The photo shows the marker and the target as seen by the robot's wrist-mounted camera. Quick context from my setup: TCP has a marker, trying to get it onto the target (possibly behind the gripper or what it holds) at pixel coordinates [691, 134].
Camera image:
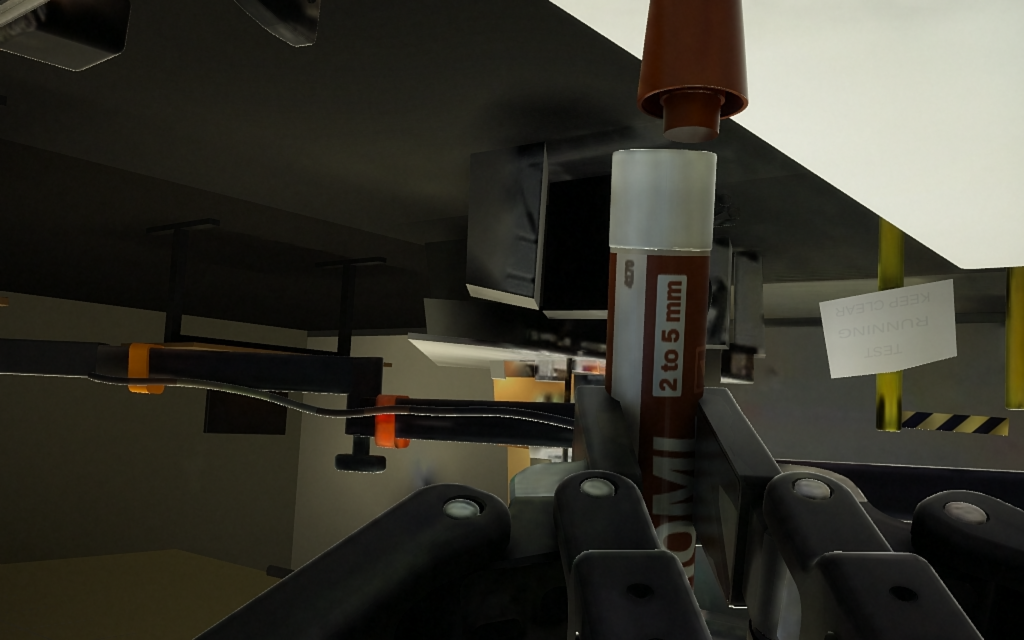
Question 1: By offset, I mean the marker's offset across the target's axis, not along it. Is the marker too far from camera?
Yes
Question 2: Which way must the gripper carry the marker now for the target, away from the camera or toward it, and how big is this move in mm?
Toward the camera, 3.6 mm.
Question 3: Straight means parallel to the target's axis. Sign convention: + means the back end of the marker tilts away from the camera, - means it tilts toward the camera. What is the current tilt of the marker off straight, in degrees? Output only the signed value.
+12.1
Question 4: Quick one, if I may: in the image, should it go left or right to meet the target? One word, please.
right
